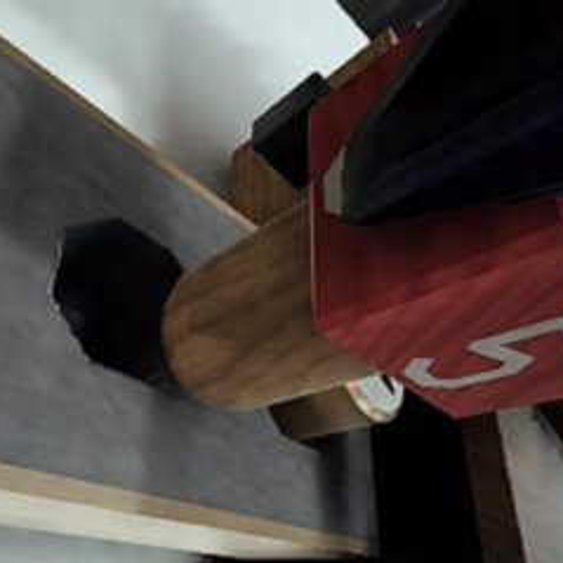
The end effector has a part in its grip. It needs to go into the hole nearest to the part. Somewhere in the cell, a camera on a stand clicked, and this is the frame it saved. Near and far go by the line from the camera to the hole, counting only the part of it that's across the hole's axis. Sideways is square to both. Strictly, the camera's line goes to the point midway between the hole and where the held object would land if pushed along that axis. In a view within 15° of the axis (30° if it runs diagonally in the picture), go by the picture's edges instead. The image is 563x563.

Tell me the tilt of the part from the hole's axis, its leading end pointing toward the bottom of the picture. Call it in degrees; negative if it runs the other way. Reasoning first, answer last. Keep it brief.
Leading end at [211, 343]
30 mm back along its center line: [379, 271]
If it were straight, that would be at [378, 269]
The difference has a component of 2.4 px toward the bottom of the picture
At about 8.17 px/mm, that's 2.4 / 8.17 = 0.3 mm
Its tail end leans asin(0.3 / 30) = 1° that way, so its leading end points toward the top of the picture
So: -1
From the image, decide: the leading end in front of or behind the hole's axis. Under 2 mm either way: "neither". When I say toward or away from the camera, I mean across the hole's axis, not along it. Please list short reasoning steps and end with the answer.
Leading end at [211, 343], hole at [136, 297]
Gap along the axis ≈ 7.4 mm
Pushed straight in, it lands at [182, 356]
Its miss has a component of 11.9 px away from the viewer
Scale that way ≈ 4.29 px/mm
Offset = 11.9 / 4.29 = 2.8 mm
So: behind
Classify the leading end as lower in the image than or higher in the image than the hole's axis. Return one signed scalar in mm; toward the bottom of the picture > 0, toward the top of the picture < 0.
+12.6
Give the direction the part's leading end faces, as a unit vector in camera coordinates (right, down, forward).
[-0.69, 0.27, 0.67]
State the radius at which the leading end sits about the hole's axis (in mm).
12.9 mm
